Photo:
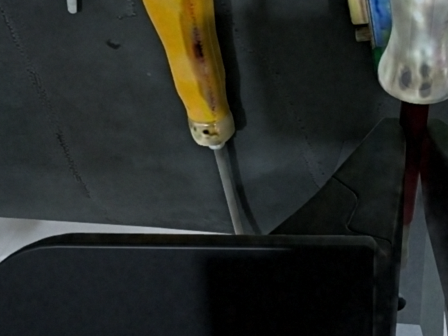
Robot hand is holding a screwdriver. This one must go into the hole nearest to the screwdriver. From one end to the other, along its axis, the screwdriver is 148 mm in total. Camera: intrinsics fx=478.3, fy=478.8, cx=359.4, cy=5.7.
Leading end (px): (399,270)
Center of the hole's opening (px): (395,301)
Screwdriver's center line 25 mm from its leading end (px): (405,213)
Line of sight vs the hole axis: 32 deg
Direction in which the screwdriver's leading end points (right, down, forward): [-0.01, 0.84, 0.54]
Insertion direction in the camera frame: [0.21, 0.87, 0.45]
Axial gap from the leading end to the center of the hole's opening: 13.6 mm
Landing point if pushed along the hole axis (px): (407,300)
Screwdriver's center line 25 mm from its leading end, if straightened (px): (381,206)
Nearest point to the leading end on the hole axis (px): (386,271)

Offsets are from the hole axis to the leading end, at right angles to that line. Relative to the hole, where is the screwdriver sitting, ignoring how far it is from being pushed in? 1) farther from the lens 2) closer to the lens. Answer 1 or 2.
2

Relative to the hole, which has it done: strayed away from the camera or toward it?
toward

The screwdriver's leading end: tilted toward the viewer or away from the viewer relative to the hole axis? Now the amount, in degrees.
8 deg away

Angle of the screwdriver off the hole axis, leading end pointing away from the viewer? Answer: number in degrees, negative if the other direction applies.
8
